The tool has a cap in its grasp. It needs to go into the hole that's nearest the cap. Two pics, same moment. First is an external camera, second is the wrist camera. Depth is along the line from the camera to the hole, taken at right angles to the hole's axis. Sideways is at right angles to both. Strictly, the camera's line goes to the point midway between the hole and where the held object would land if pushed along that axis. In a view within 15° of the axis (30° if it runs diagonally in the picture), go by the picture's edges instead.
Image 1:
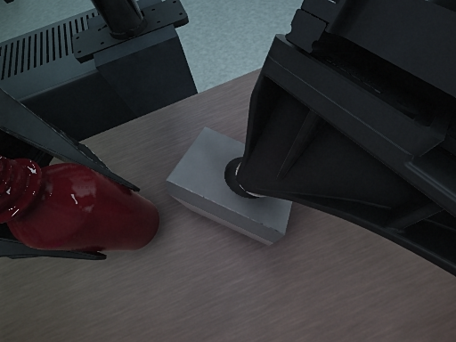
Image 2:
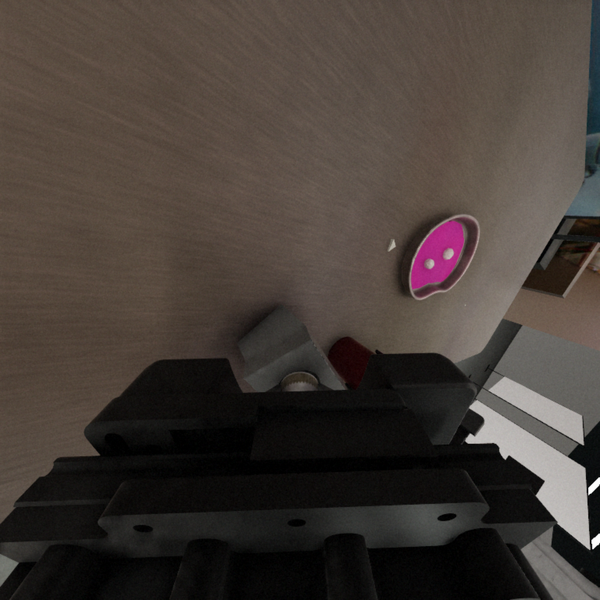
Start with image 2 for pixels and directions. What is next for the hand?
Swing the cap's back end 8° right and 2° away from the camera, pivoting on its leading end. Move the cap 5.7 mm away from the camera. Then slide it straight in.
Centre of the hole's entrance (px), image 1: [248, 176]
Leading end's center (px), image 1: [255, 178]
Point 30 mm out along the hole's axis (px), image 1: [261, 150]
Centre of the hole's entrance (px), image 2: [299, 387]
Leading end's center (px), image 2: [299, 386]
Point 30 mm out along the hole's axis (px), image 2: [306, 422]
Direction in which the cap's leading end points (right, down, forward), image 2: [-0.03, -0.39, 0.92]
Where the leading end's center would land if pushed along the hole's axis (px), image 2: [298, 382]
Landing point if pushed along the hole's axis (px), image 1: [253, 181]
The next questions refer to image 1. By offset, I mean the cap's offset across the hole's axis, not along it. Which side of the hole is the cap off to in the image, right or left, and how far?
Right, 5.4 mm
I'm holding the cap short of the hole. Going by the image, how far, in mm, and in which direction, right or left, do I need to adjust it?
5.4 mm, left
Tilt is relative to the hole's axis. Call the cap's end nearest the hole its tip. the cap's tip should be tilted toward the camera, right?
no
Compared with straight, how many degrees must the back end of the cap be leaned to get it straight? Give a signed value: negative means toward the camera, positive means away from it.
-7°
